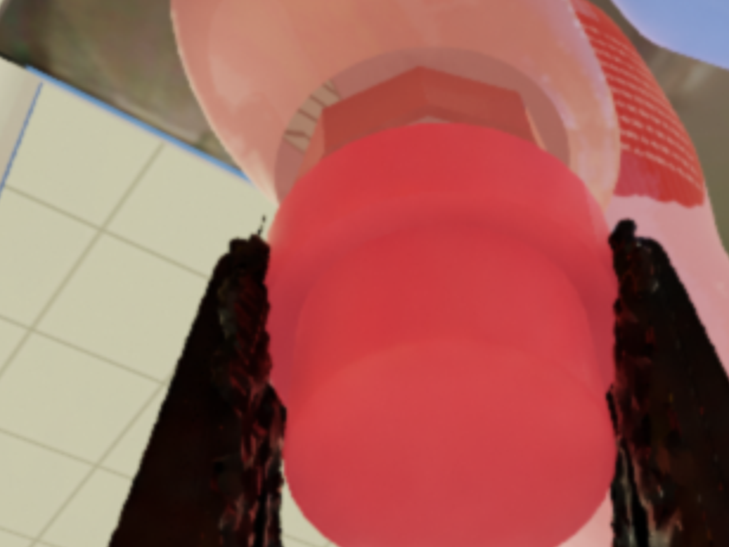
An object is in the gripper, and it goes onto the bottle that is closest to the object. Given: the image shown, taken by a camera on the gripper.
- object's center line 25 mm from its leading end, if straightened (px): x=472, y=471
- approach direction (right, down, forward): [-0.07, -0.55, 0.83]
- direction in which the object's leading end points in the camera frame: [0.02, -0.48, 0.88]
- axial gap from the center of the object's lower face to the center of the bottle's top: 9 mm
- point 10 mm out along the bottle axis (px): x=441, y=281
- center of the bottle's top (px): x=430, y=220
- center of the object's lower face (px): x=437, y=275
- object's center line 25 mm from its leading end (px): x=448, y=455
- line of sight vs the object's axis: 37 degrees
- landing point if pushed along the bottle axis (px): x=427, y=221
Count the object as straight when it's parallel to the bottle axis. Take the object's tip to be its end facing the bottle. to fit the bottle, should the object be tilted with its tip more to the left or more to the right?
left
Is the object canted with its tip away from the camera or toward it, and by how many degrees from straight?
Tip away from the camera, 5°
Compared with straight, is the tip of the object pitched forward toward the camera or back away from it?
The tip is pitched back away from the camera.
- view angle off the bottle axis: 39 degrees
